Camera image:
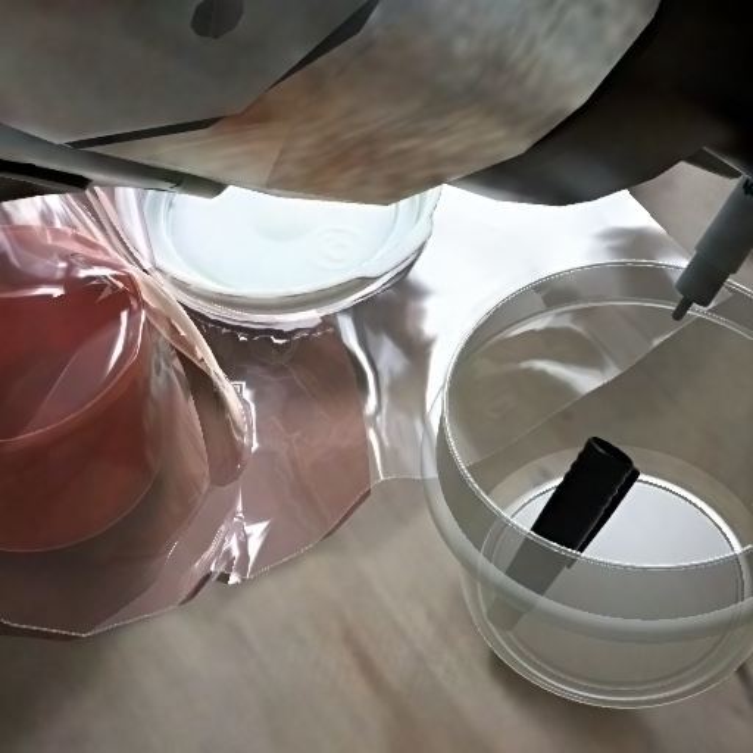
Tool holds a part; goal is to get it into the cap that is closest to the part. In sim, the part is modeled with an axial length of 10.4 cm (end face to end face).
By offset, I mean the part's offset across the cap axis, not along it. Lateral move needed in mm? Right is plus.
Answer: 5 mm
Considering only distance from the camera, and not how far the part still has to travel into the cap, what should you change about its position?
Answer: Move it farther from the camera
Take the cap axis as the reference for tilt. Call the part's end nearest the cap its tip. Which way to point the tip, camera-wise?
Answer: Toward the camera.
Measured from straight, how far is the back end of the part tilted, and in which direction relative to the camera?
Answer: 10.1°, toward the camera
